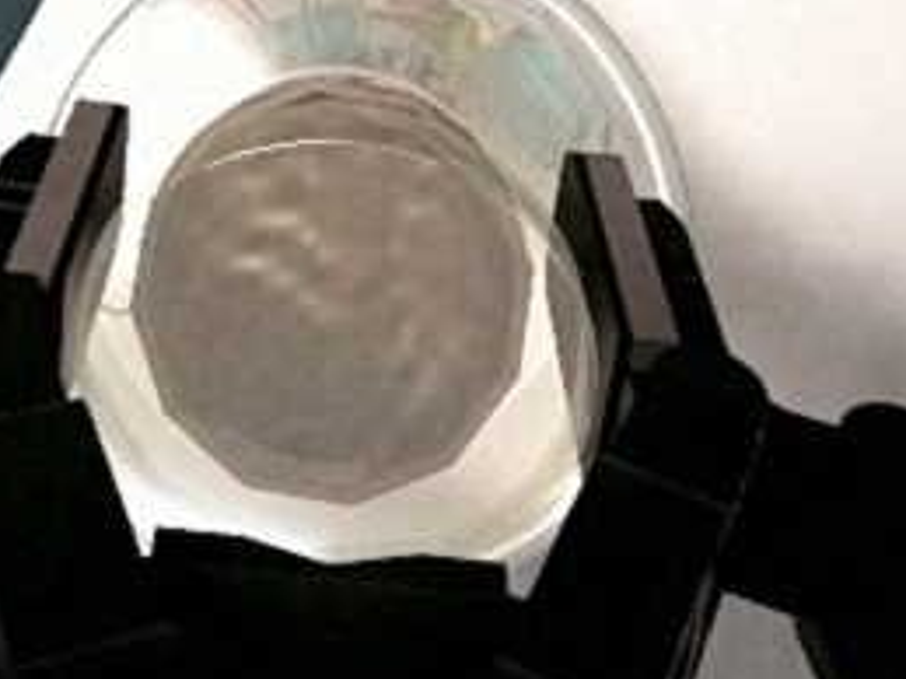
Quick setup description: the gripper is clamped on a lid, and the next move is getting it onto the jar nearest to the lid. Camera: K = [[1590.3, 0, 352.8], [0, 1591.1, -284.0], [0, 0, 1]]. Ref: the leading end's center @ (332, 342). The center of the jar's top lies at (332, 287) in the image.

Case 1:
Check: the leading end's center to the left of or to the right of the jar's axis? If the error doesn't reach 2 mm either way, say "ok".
ok

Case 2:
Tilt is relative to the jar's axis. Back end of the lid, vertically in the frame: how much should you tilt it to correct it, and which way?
22.8°, up

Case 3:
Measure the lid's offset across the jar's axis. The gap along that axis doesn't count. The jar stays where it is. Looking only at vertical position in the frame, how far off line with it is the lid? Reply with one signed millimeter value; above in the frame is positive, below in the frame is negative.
-3 mm

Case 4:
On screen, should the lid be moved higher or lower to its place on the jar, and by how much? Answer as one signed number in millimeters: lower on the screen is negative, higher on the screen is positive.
+3 mm
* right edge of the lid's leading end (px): (588, 344)
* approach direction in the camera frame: [-0.01, 0.20, 0.98]
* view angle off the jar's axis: 7.9°
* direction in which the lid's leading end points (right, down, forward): [0.00, -0.19, 0.98]
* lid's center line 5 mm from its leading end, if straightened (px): (332, 350)
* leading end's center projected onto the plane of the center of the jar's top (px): (332, 310)
